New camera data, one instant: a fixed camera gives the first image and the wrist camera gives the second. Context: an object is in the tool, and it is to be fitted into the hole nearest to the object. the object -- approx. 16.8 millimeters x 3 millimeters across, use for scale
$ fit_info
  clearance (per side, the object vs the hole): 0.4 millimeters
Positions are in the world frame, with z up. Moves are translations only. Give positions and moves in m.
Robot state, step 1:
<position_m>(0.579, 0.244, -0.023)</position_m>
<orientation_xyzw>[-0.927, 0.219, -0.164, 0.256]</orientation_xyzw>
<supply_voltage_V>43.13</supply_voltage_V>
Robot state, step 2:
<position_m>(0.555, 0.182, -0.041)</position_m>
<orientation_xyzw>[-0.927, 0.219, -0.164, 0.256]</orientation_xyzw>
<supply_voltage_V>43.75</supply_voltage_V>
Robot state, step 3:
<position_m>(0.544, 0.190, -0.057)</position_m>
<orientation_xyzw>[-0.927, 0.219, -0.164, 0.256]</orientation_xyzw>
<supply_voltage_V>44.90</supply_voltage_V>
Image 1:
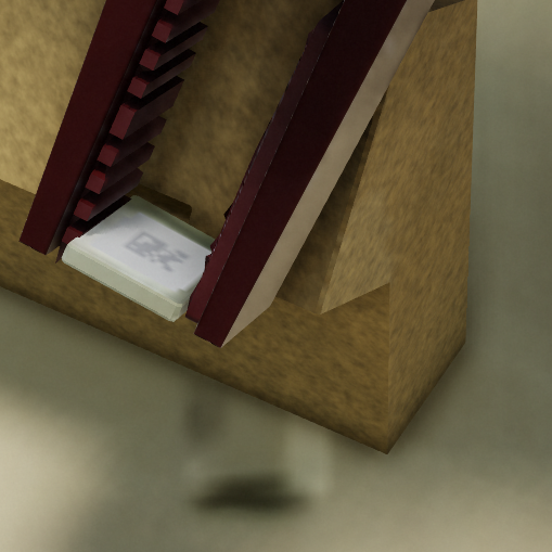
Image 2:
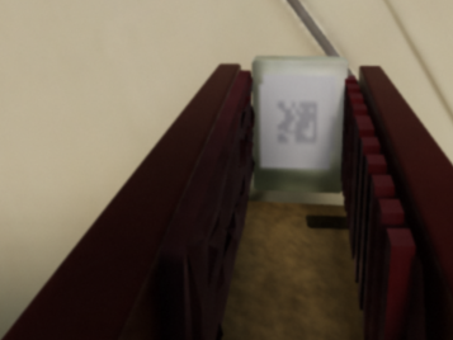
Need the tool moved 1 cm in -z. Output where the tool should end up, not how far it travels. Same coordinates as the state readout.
(0.544, 0.190, -0.067)
